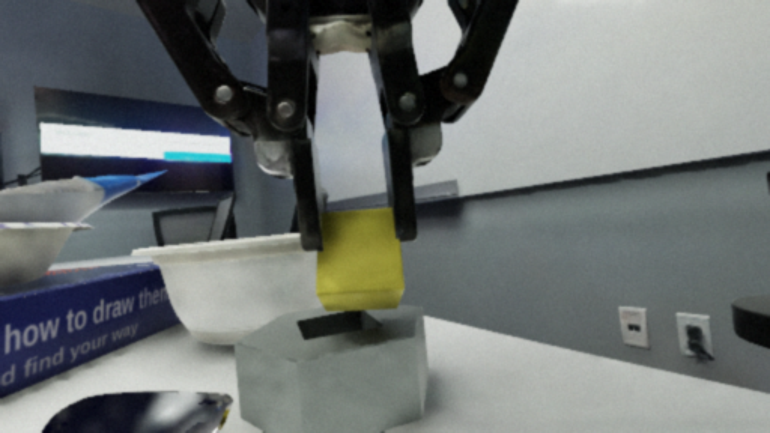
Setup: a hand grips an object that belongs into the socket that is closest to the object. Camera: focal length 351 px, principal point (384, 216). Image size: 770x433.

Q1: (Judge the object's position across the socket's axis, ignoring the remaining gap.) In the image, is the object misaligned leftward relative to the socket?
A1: No
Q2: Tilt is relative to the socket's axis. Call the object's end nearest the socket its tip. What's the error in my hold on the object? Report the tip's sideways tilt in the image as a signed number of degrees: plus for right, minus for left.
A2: -4.3°
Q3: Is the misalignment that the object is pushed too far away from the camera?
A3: No
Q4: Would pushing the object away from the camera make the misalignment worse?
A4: No
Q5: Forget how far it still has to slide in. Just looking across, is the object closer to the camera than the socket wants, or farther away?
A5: closer
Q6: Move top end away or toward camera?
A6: toward
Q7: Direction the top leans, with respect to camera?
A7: Away from the camera.
